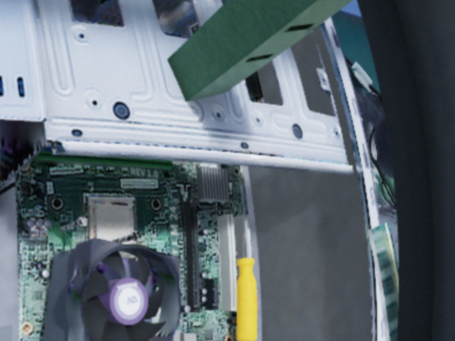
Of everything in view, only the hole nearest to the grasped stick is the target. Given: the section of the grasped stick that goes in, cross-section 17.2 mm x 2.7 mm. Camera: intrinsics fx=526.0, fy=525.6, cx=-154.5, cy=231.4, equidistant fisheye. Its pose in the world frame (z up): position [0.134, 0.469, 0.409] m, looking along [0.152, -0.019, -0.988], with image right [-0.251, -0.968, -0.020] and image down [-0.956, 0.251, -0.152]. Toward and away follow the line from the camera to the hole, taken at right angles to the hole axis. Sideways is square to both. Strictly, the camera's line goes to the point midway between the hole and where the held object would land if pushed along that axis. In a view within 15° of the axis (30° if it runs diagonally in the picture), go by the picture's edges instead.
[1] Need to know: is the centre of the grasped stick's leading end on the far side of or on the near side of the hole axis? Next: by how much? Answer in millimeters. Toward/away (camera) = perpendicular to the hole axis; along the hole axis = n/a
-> Unclear from this view: probably between 9 mm to the near side and 2 mm to the far side. A closer look or another angle would help.
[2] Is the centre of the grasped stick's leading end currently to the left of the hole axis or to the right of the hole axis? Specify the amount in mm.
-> 4 mm right
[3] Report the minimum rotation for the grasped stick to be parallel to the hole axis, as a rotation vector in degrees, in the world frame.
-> [0, -2, 4]
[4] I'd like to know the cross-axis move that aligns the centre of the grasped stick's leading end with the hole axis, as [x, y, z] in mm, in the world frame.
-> [0.0, 1.7, -4.0]
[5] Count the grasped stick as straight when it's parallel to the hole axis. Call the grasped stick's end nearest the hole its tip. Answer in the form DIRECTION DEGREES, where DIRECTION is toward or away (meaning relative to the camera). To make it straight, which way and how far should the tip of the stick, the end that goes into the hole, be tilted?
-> toward 5
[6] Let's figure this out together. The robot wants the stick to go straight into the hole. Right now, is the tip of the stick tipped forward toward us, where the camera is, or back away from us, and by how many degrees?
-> Back away from us, 5 degrees.
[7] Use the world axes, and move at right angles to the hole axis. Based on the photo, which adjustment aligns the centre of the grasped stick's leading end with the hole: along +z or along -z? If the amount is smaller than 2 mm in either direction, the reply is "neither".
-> -z
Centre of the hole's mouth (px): [299, 27]
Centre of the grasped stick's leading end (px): [378, 225]
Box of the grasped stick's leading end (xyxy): [367, 221, 388, 229]
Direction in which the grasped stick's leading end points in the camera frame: [-0.18, -0.96, 0.19]
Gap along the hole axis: 101 mm
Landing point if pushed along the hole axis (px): [306, 24]
